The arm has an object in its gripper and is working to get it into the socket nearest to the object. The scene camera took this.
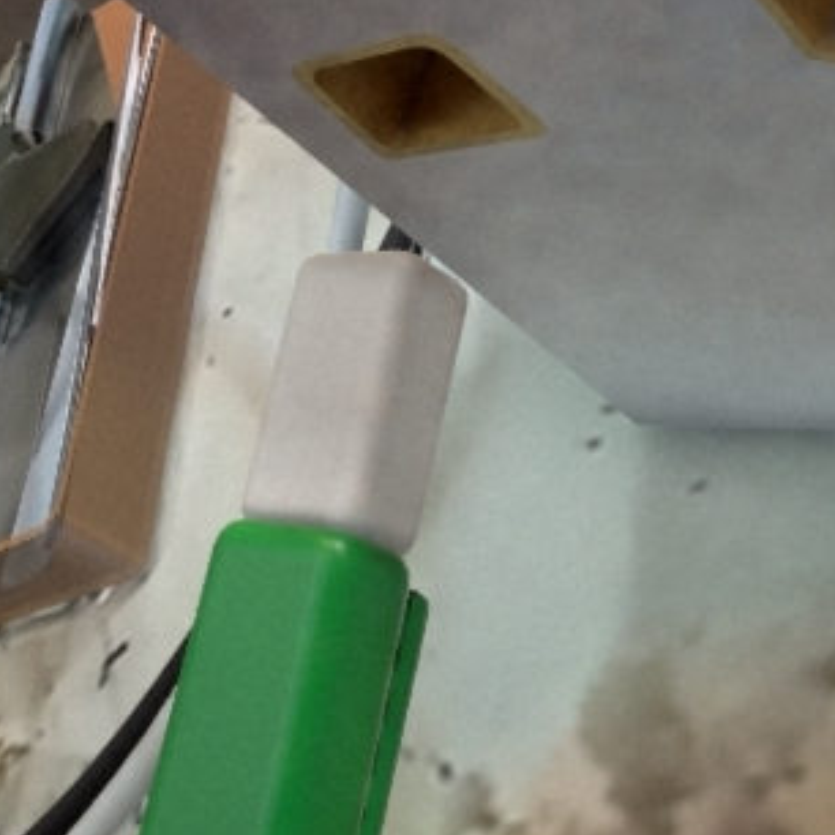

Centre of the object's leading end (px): (387, 265)
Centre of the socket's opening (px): (410, 100)
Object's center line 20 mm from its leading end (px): (312, 585)
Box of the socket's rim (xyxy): [313, 47, 522, 149]
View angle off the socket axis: 61°
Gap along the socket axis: 12.0 mm
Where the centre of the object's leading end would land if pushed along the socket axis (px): (451, 106)

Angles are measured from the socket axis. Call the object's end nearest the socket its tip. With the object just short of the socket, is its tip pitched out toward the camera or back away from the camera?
Out toward the camera

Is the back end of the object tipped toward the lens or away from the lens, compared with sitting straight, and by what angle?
Away from the lens, 6°

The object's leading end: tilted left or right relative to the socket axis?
Left

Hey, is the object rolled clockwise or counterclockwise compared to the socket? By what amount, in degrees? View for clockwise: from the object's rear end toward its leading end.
Clockwise, 6°

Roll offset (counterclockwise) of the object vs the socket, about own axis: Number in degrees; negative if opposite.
-6
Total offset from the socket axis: 2.9 mm
